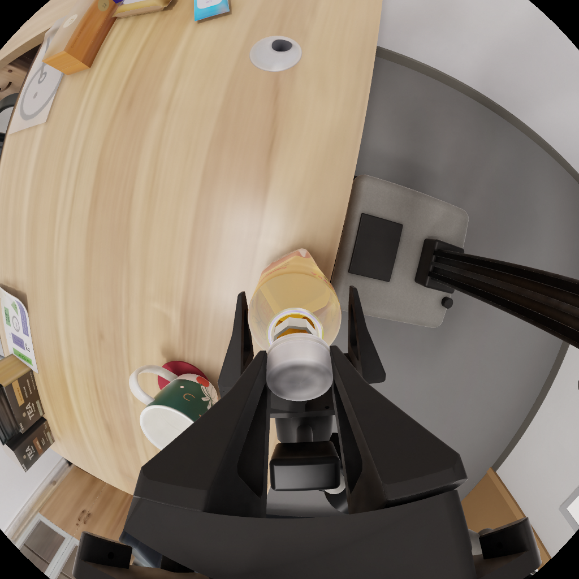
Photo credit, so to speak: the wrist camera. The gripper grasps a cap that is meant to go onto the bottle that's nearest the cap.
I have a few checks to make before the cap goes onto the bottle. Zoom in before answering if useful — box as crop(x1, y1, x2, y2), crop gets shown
crop(240, 290, 360, 410)
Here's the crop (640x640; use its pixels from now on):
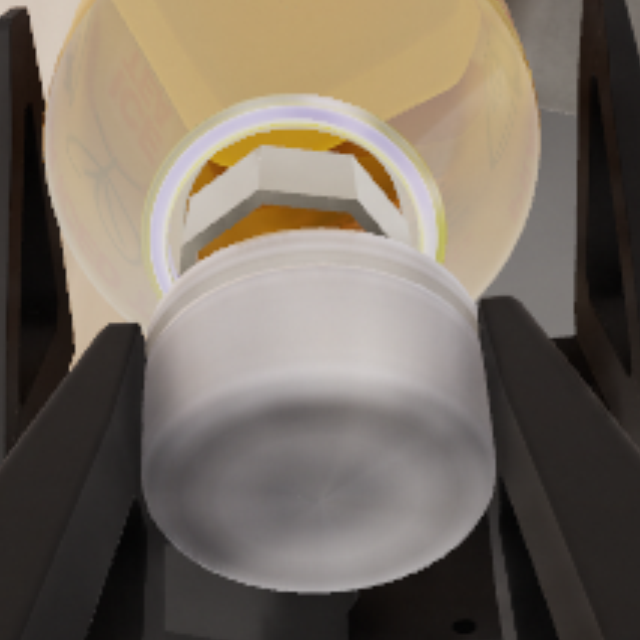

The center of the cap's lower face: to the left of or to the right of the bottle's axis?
Right

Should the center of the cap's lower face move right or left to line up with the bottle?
Left

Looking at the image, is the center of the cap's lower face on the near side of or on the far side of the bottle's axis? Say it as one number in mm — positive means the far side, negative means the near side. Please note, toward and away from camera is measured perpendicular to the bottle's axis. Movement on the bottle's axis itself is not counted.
0

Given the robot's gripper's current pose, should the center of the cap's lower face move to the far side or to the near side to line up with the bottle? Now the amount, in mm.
0 mm

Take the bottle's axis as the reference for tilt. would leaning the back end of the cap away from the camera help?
no

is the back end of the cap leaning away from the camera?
yes
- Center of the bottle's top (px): [294, 303]
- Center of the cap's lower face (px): [314, 357]
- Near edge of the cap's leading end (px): [313, 227]
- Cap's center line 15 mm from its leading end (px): [319, 489]
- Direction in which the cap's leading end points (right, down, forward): [0.00, -0.51, 0.86]
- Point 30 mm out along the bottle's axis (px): [295, 473]
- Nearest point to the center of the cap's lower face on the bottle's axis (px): [294, 356]
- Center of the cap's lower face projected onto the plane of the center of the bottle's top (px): [312, 303]
